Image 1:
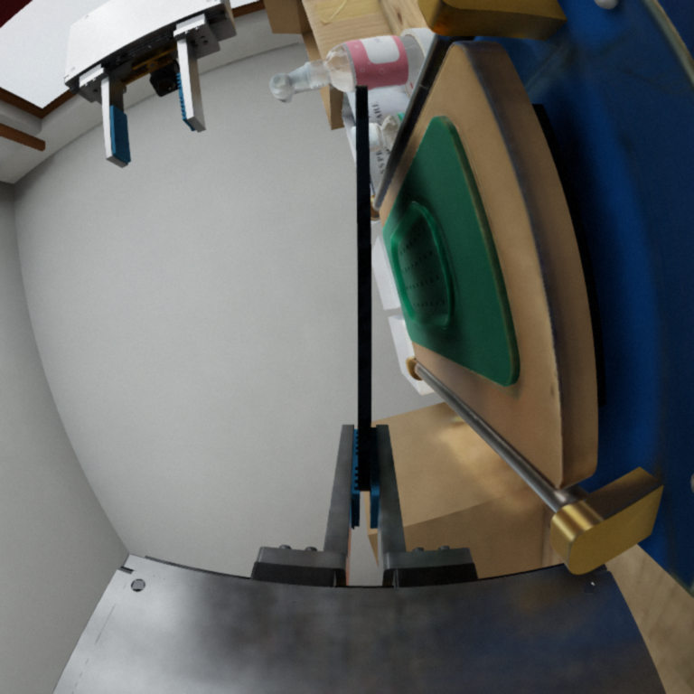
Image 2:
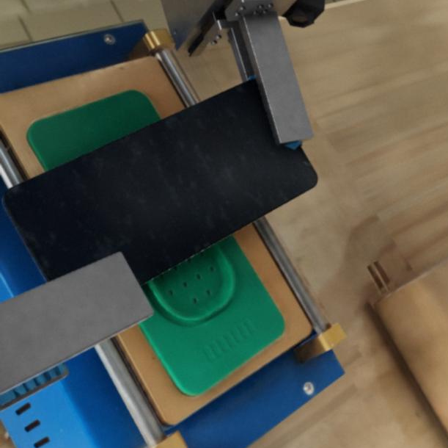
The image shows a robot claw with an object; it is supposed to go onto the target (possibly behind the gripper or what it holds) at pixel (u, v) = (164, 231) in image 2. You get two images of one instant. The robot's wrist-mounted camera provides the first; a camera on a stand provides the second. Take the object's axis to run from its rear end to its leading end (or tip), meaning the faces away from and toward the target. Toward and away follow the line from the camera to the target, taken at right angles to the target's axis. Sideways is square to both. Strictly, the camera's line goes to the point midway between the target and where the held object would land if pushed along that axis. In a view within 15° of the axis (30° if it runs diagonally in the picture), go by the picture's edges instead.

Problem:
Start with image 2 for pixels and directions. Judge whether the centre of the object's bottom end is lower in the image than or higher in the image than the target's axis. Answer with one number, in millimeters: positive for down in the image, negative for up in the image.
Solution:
-14.7

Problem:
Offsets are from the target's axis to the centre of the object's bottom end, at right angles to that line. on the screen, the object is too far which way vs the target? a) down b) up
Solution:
b

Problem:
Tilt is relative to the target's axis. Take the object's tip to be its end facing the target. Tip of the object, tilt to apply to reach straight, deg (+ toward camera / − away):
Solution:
15°

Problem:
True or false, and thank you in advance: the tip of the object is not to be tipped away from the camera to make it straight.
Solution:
True
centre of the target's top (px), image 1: (412, 273)
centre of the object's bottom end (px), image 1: (369, 285)
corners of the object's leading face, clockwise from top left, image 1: (367, 78), (369, 497), (368, 432), (366, 152)
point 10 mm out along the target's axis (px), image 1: (393, 278)
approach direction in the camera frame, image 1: [0.97, -0.25, -0.03]
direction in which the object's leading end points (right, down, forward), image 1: [1.00, 0.00, -0.05]
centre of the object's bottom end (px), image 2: (172, 189)
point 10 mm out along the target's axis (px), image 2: (173, 224)
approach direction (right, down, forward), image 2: [-0.62, 0.45, 0.64]
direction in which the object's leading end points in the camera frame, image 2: [-0.48, 0.32, 0.82]
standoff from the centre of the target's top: 23.6 mm
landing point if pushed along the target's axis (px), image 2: (152, 207)
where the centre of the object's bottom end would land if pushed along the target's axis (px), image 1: (419, 273)

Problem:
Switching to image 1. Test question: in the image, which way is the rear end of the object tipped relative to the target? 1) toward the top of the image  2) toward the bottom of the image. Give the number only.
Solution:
1
